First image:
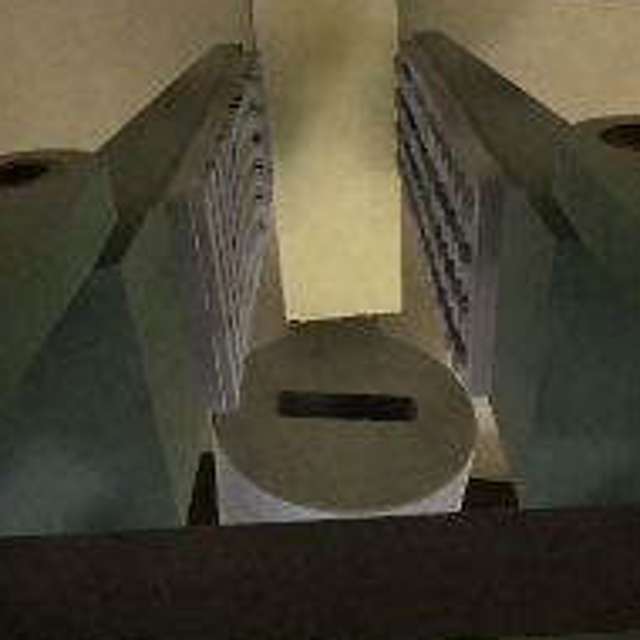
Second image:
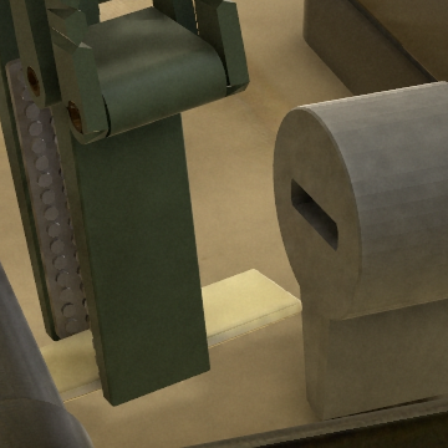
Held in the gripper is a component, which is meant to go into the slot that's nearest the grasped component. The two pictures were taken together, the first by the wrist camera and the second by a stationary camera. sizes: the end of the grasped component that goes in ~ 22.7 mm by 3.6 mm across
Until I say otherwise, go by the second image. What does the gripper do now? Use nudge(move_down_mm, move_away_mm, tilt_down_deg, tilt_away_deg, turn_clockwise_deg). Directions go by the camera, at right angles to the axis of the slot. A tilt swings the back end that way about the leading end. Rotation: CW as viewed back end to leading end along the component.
nudge(-14.9, -7.8, -9, 3, 7)

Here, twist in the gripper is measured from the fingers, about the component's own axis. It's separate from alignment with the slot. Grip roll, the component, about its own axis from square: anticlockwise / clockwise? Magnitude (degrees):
anticlockwise, 5°
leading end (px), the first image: [343, 314]
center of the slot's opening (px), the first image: [345, 406]
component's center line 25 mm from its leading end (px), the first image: [335, 191]
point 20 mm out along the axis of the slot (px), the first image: [353, 317]
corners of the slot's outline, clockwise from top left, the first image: [275, 390], [415, 396], [418, 422], [272, 416]
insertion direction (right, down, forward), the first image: [-0.05, 0.79, 0.61]
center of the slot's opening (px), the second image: [313, 214]
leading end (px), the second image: [279, 289]
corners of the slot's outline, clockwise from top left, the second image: [290, 176], [338, 225], [337, 253], [290, 203]
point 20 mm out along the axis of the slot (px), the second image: [229, 230]
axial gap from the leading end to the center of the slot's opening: 0.009 m
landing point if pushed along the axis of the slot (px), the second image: [314, 282]
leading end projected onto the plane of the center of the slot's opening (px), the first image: [341, 349]

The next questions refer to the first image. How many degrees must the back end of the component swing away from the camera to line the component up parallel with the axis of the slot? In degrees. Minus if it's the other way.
-6
